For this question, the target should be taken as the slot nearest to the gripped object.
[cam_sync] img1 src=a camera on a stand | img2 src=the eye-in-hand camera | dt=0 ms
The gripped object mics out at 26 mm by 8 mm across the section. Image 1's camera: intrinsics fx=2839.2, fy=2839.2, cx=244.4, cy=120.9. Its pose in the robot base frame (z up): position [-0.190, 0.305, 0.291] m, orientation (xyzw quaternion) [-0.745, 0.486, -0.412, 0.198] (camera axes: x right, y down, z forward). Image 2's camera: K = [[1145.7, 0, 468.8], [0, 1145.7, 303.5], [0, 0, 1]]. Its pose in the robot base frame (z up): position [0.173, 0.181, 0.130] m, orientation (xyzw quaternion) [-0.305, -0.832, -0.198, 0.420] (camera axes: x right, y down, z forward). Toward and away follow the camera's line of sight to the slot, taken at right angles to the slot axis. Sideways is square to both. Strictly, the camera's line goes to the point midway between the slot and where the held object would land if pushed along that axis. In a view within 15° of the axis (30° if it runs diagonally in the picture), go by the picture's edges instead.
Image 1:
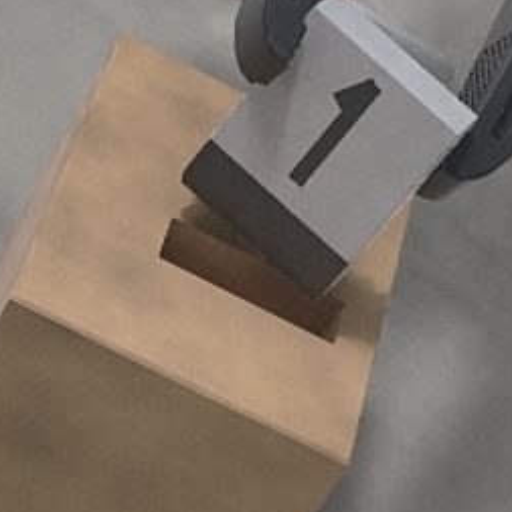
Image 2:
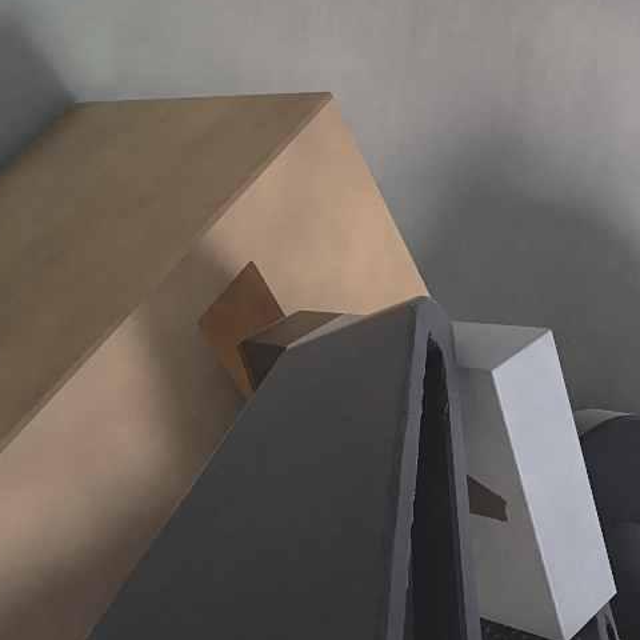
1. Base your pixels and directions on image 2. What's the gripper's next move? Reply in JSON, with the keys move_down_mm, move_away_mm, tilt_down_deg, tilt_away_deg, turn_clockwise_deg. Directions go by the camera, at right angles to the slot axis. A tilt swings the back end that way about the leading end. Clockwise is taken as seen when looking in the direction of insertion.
{"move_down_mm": -5.2, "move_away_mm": 0.7, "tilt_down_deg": 0, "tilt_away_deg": 9, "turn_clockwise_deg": -18}
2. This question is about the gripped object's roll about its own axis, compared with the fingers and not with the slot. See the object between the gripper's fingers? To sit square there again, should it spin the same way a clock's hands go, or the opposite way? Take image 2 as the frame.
It should spin the opposite way to a clock's hands, by 17°.
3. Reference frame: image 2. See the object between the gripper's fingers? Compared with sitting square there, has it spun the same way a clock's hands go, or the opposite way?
It has spun the same way as a clock's hands, by 17°.
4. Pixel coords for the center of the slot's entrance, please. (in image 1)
(252, 280)
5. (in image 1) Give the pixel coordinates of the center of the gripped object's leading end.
(254, 234)
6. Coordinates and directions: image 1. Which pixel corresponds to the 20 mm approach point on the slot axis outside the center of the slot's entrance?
(315, 182)
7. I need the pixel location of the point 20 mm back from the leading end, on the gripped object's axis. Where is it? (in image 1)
(334, 137)
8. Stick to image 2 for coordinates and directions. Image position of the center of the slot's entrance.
(284, 385)
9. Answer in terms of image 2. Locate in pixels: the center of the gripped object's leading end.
(298, 437)
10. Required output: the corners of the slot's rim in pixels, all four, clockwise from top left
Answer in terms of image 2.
(251, 259), (358, 438), (314, 501), (196, 322)
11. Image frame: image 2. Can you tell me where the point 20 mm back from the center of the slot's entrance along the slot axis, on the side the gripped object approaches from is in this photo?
(434, 409)
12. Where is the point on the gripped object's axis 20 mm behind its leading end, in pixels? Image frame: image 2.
(432, 464)
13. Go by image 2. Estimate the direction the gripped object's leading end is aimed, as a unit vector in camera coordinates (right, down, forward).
[-0.72, -0.04, 0.69]
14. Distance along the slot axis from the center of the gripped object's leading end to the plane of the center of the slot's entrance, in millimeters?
3.9 mm
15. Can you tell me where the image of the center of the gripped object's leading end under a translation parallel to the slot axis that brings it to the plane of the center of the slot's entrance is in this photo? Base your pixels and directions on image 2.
(270, 432)
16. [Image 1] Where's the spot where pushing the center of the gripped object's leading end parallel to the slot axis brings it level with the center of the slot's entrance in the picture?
(242, 252)
